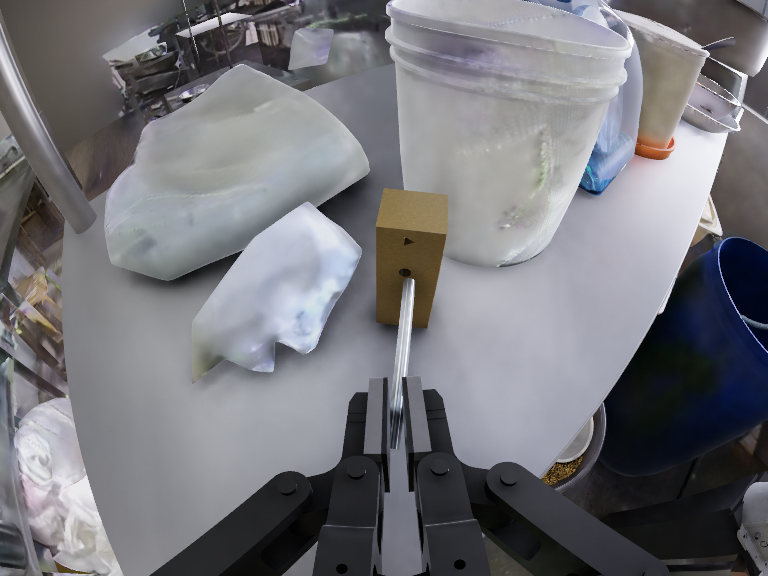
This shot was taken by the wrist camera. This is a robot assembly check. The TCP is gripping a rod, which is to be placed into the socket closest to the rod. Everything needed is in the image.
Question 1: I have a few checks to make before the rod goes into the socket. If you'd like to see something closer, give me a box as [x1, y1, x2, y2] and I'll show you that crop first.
[350, 240, 450, 340]
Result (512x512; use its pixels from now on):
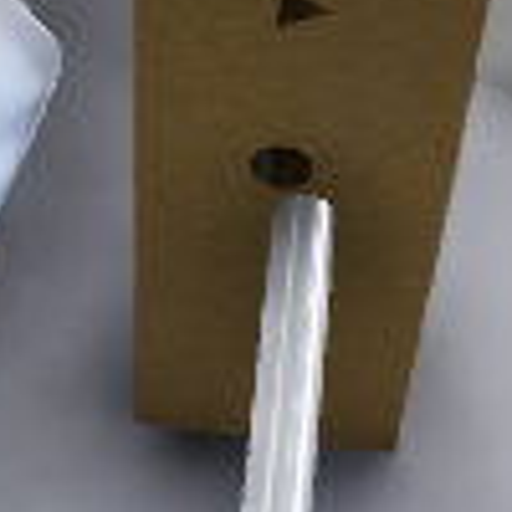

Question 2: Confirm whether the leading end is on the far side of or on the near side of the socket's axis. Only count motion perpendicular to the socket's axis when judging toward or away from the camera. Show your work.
Leading end at x=304, y=214, socket at x=281, y=167
Gap along the axis ≈ 3.9 mm
Pushed straight in, it lands at x=307, y=183
Its miss has a component of 12.9 px to the far side
Scale that way ≈ 6.55 px/mm
Offset = 12.9 / 6.55 = 2.0 mm
Final answer: Far side

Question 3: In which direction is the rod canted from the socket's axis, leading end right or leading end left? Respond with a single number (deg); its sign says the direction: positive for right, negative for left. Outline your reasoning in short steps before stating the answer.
Leading end at x=304, y=214
30 mm back along its center line: x=278, y=484
If it were straight, that would be at x=273, y=483
The difference has a component of 5.6 px right
At about 11.51 px/mm, that's 5.6 / 11.51 = 0.5 mm
Its back end leans asin(0.5 / 30) = 1° that way, so its leading end points left
Final answer: -1

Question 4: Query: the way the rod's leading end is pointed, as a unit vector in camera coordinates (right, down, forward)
[0.11, -0.79, 0.60]

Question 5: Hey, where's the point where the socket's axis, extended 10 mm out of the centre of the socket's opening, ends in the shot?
x=271, y=249

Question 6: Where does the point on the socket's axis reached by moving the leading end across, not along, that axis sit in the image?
x=278, y=198

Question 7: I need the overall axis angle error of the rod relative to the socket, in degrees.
1 degree
